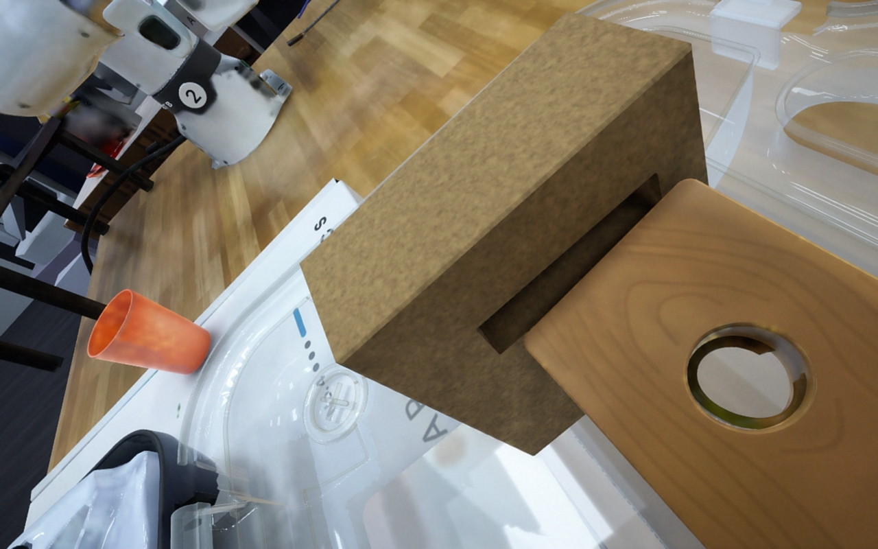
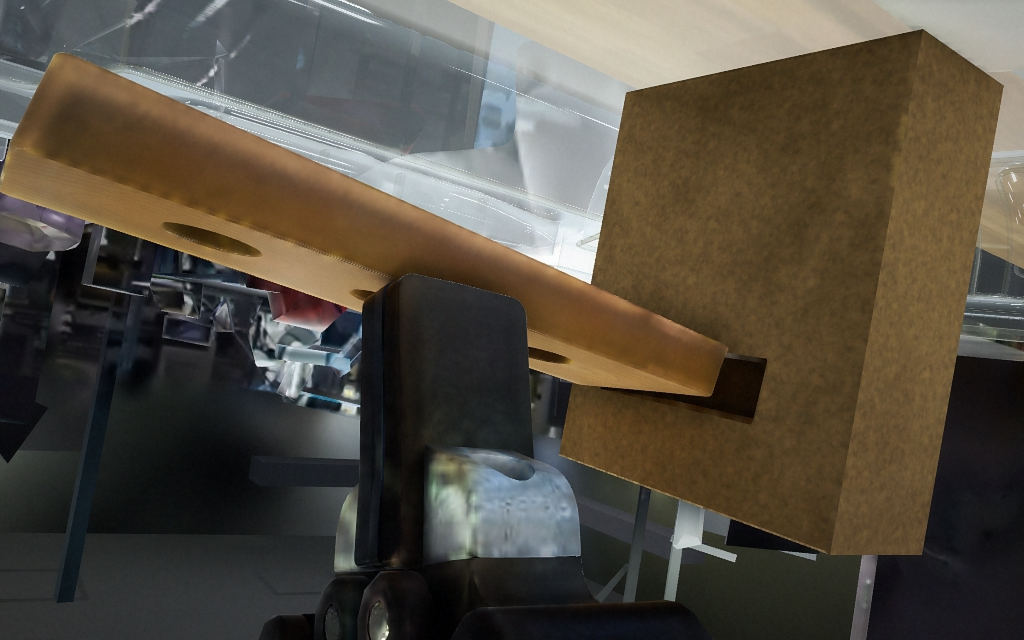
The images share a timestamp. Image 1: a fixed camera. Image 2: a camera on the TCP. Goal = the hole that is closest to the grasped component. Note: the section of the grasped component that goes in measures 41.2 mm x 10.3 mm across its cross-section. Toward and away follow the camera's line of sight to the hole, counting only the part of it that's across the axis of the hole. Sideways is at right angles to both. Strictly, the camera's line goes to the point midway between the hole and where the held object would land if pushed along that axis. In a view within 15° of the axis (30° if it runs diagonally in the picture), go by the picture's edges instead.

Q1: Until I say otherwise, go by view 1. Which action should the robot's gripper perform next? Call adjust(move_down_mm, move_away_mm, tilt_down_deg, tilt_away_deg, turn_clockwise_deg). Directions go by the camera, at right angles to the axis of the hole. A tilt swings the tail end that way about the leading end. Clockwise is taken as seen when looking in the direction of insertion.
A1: adjust(3.2, -0.8, 1, -9, 5)
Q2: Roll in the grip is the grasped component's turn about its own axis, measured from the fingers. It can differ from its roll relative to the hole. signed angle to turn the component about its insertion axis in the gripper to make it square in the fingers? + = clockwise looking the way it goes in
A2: -17°
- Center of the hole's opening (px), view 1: (572, 270)
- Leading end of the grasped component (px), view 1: (597, 268)
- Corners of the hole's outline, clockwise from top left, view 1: (472, 332), (656, 171), (666, 212), (500, 354)
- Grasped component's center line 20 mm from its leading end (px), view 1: (691, 344)
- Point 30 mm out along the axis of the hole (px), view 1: (706, 391)
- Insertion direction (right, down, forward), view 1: [-0.43, -0.58, 0.69]
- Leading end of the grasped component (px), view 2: (652, 369)
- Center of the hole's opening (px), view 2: (674, 375)
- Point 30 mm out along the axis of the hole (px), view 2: (559, 354)
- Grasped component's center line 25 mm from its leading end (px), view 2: (557, 333)
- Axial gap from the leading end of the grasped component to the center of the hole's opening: 3 mm
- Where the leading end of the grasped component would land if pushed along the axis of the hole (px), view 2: (663, 371)
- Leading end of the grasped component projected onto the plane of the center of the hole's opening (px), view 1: (586, 259)
